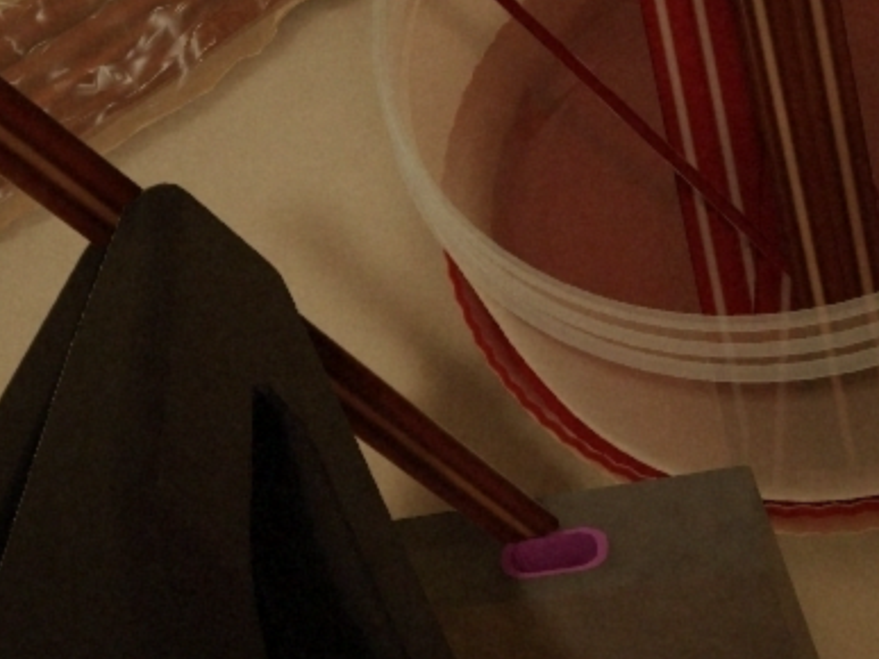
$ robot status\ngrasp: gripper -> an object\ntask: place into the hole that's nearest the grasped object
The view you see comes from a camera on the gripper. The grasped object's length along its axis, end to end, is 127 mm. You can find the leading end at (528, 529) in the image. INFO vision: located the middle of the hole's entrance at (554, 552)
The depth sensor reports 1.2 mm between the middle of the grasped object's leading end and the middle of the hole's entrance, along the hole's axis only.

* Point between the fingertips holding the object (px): (184, 254)
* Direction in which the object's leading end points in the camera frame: [0.58, 0.49, 0.65]
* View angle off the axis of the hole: 36°
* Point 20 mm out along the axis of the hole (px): (486, 420)
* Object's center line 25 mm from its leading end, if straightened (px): (439, 359)
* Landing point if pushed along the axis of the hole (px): (531, 537)
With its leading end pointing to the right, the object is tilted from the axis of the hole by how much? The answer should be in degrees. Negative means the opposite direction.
14
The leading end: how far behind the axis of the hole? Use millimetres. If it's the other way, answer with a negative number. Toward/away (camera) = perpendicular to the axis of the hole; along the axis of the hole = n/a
3
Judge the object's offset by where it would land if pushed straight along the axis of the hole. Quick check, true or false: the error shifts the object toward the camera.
False
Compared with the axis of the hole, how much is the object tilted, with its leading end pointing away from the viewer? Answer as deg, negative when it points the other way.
6
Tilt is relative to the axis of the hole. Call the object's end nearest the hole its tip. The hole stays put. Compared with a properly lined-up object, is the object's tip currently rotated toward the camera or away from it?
The tip is rotated 6° away from the camera.
